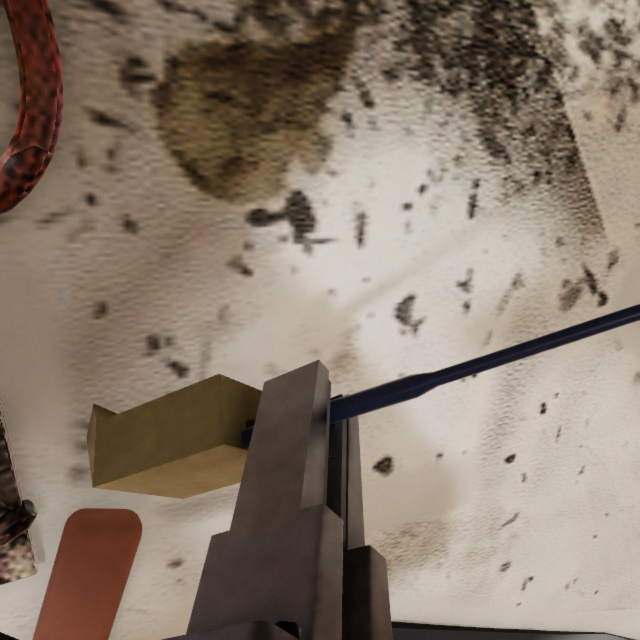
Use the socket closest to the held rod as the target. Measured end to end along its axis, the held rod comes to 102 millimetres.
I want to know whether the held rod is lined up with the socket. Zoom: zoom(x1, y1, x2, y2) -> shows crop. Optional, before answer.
zoom(200, 390, 300, 490)
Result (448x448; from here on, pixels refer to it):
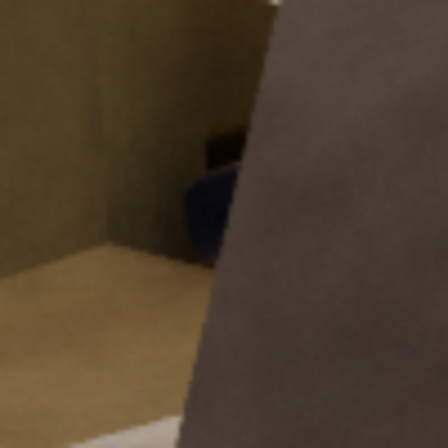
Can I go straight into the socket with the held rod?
Not yet. Shift the held rod 2.3 mm up in the image and 4.9 mm away from the camera. Then push it straight in.
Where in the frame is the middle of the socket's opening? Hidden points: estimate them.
[238, 169]
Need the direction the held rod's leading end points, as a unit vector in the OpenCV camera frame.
[-0.84, 0.34, 0.42]
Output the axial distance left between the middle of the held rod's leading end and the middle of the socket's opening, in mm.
0.7 mm
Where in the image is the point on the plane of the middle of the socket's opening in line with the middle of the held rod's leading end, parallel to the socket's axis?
[202, 223]
